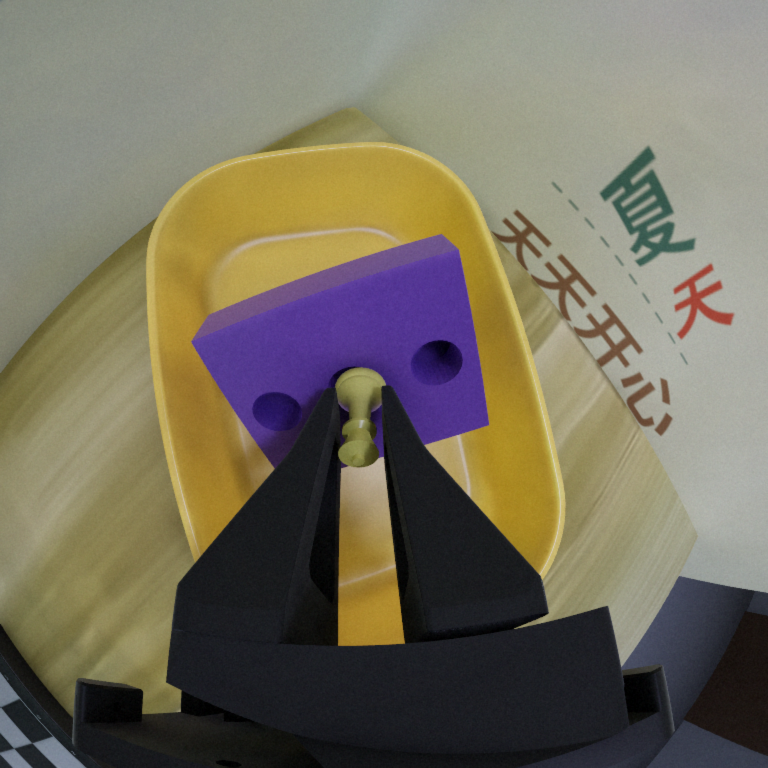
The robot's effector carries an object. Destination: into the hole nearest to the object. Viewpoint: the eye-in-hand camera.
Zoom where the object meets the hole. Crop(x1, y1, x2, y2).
crop(260, 300, 440, 480)
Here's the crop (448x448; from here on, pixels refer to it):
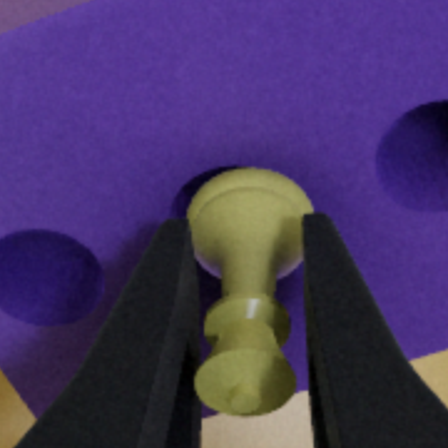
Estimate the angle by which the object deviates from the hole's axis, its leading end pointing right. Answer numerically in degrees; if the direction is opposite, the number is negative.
3
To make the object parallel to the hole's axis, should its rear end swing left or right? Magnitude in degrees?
3° right
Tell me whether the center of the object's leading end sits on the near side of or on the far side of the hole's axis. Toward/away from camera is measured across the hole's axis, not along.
Near side
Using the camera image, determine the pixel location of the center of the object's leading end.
(250, 218)
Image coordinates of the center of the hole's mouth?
(234, 221)
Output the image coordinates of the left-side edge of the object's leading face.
(187, 221)
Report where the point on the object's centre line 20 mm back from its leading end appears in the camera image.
(250, 317)
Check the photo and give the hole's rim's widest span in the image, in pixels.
131
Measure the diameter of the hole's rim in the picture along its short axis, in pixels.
106
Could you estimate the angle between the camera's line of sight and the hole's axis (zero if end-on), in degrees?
36
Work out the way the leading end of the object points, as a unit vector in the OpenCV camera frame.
[-0.05, -0.59, 0.81]
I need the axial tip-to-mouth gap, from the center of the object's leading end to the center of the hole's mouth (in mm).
1.9
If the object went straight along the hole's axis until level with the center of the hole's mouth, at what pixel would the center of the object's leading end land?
(249, 210)
